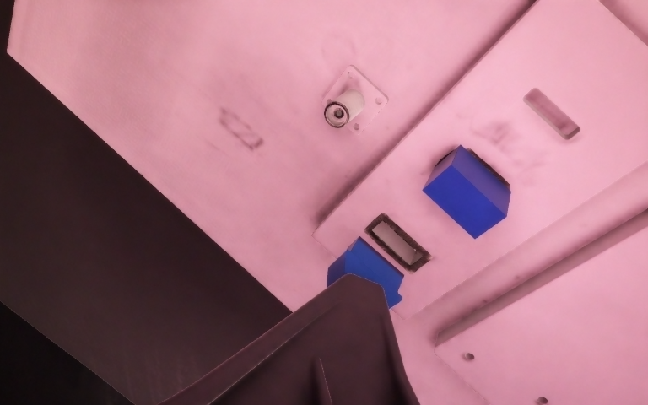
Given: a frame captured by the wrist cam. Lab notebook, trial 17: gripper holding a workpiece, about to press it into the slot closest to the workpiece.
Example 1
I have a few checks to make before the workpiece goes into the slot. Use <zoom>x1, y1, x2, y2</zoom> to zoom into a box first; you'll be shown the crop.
<zoom>290, 160, 470, 340</zoom>
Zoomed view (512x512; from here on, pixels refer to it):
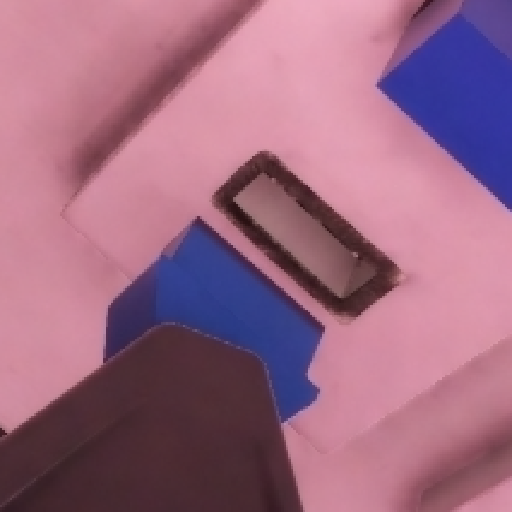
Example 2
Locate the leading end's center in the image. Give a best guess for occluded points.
(244, 286)
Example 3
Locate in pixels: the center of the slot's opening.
(303, 237)
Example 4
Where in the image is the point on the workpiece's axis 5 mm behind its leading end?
(230, 313)
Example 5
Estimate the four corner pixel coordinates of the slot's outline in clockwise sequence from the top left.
(228, 201), (264, 169), (380, 274), (341, 304)
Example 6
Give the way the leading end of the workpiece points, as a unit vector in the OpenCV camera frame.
[0.38, -0.47, 0.80]
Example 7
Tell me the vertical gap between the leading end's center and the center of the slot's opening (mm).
22.1 mm
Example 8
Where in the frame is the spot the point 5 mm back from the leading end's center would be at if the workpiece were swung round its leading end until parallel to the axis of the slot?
(229, 312)
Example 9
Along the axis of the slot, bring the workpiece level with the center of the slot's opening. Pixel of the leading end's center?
(300, 187)
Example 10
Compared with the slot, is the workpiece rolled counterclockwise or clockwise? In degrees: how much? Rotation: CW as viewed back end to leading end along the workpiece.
counterclockwise, 1 degree
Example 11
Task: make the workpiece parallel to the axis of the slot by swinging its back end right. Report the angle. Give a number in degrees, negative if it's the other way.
-1
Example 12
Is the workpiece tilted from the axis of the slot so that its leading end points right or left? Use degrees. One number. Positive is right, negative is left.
-1
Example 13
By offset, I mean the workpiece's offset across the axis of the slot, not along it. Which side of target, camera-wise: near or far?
Near.
